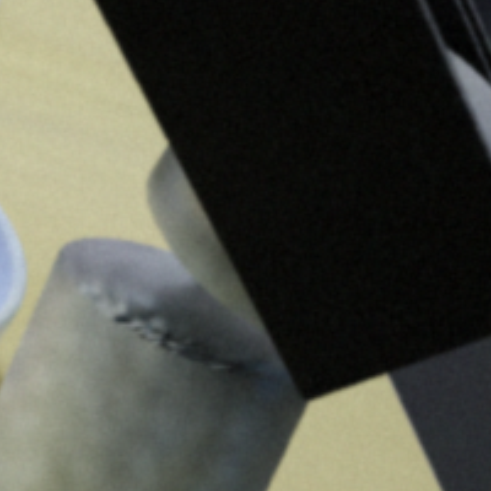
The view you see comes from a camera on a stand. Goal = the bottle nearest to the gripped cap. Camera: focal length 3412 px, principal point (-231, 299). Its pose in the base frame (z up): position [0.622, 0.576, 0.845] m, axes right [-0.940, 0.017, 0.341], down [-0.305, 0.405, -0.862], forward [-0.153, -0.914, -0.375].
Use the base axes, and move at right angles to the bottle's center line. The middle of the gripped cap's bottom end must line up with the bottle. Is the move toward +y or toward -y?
+y
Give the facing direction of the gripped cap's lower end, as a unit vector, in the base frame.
[0.12, -0.18, -0.98]
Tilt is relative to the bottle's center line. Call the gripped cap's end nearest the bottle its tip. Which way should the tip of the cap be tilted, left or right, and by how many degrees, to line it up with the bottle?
Right, 10 degrees
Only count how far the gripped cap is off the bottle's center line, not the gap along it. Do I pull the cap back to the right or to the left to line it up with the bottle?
left
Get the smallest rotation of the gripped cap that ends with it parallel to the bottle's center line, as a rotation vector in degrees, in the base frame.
[11, 7, 0]
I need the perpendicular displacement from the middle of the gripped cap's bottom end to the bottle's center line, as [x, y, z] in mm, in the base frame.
[6.2, 2.5, 0.0]
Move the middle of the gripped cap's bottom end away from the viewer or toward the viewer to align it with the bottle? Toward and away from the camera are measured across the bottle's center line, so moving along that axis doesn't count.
toward
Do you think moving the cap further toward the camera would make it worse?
No
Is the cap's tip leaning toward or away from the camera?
It's leaning away from the camera.
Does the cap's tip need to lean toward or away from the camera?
It needs to lean toward the camera.
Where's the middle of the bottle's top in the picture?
(191, 308)
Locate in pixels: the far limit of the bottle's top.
(211, 266)
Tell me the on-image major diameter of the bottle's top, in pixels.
290
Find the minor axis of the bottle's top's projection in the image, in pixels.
95
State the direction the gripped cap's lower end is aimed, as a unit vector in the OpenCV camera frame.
[-0.45, 0.73, 0.52]
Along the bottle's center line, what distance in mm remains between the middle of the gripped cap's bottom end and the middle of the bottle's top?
5.9 mm
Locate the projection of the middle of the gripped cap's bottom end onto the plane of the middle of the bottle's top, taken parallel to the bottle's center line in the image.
(248, 318)
